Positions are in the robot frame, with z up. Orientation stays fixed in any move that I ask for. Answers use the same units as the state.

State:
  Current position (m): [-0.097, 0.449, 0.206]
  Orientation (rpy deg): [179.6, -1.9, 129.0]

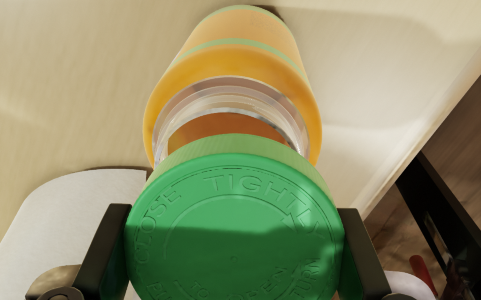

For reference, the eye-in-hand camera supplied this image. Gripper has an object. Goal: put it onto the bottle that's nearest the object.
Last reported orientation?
[179.6, -1.9, 129.0]
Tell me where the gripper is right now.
[-0.097, 0.449, 0.206]
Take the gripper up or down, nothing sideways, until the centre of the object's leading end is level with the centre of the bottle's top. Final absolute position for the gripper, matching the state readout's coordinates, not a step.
[-0.097, 0.449, 0.176]
